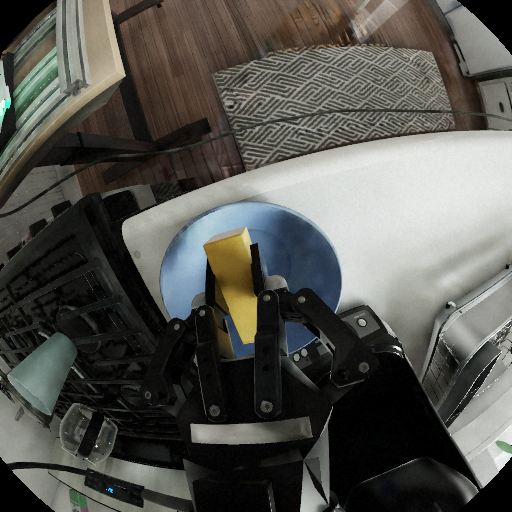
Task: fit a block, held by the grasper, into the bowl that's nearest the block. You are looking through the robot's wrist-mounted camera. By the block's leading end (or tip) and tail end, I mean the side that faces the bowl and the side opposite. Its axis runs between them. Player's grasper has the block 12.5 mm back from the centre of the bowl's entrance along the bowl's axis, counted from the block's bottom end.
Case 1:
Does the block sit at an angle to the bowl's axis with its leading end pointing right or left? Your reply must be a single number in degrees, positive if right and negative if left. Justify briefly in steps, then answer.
Leading end at (245, 279)
20 mm back along its center line: (243, 291)
If it were straight, that would be at (245, 293)
The difference has a component of 2.0 px left
At about 1.42 px/mm, that's 2.0 / 1.42 = 1.4 mm
Its tail end leans asin(1.4 / 20) = 4° that way, so its leading end points right
Final answer: 4
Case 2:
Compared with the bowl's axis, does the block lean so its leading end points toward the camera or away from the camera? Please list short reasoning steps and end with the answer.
Leading end at (245, 279)
20 mm back along its center line: (243, 291)
If it were straight, that would be at (245, 293)
The difference has a component of 1.9 px toward the camera
At about 1.21 px/mm, that's 1.9 / 1.21 = 1.6 mm
Its tail end leans asin(1.6 / 20) = 5° that way, so its leading end points away from the camera
Final answer: away
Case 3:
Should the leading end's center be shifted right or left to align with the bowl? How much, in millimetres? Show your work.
Leading end at (245, 279), bowl at (251, 298)
Gap along the axis ≈ 12.5 mm
Pushed straight in, it lands at (246, 272)
Its miss has a component of 5.9 px left
Scale that way ≈ 1.16 px/mm
Offset = 5.9 / 1.16 = 5.1 mm
Final answer: right, 5.1 mm
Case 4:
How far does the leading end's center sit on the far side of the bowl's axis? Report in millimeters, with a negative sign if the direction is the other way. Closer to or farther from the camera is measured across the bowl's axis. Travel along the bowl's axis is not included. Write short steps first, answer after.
Leading end at (245, 279), bowl at (251, 298)
Gap along the axis ≈ 12.5 mm
Pushed straight in, it lands at (246, 272)
Its miss has a component of 25.7 px toward the camera
Scale that way ≈ 1.01 px/mm
Offset = 25.7 / 1.01 = 25.4 mm
Final answer: -25.4
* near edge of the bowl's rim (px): (253, 204)
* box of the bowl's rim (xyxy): [161, 205, 340, 359]
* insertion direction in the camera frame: [-0.02, -0.38, 0.93]
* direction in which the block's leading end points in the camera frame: [0.05, -0.30, 0.95]
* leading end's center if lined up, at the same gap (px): (251, 306)
